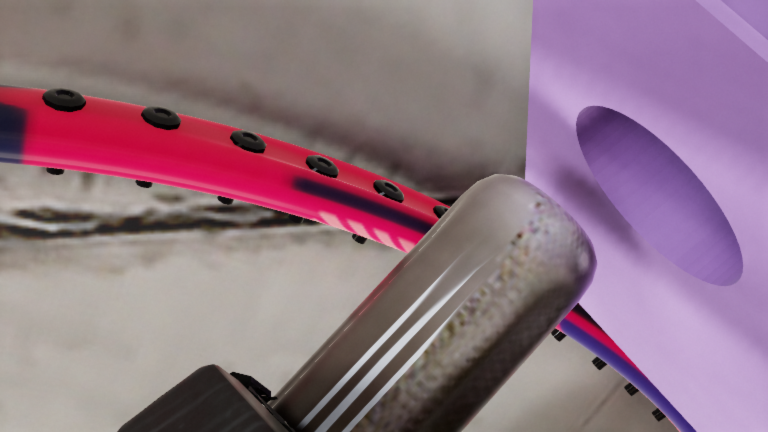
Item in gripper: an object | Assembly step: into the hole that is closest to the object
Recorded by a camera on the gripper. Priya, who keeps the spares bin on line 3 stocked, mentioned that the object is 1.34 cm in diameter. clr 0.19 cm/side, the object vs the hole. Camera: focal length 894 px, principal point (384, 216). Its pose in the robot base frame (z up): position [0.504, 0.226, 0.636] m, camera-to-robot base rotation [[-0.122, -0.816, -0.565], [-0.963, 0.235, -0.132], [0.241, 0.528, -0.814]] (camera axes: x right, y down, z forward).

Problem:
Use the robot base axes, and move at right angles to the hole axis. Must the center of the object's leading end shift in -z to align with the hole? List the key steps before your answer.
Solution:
Move down in the image ≈ 4.2 mm, along [-0.62, -0.40, 0.67]
Move away from the camera ≈ -9.5 mm, along [-0.70, -0.09, -0.70]
z: 4.2 × 0.67 + -9.5 × -0.7 = 9.5 mm
So: no
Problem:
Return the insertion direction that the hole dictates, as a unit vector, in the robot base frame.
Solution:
[0.34, -0.91, -0.23]
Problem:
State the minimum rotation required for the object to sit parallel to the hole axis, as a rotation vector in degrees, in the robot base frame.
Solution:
[-5, 0, -7]
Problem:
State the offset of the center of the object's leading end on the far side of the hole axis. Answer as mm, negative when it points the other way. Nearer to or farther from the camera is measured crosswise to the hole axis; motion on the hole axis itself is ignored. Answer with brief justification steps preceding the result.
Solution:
Leading end at (551, 212), hole at (653, 197)
Gap along the axis ≈ 4.3 mm
Pushed straight in, it lands at (589, 182)
Its miss has a component of 39.3 px away from the camera
Scale that way ≈ 4.12 px/mm
Offset = 39.3 / 4.12 = 9.5 mm
So: 9.5
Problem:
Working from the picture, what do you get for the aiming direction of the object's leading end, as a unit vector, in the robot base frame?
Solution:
[0.44, -0.84, -0.31]
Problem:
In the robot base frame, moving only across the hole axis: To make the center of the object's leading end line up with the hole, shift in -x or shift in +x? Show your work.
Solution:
Move down in the image ≈ 4.2 mm, along [-0.62, -0.40, 0.67]
Move away from the camera ≈ -9.5 mm, along [-0.70, -0.09, -0.70]
x: 4.2 × -0.62 + -9.5 × -0.7 = 4.0 mm
So: +x
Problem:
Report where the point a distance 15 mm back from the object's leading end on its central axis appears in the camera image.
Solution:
(433, 341)
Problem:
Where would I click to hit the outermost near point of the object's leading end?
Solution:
(564, 199)
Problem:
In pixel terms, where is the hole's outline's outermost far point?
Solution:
(624, 217)
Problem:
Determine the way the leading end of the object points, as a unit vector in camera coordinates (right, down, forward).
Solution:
[0.68, -0.72, 0.11]
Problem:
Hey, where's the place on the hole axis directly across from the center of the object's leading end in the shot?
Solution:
(611, 232)
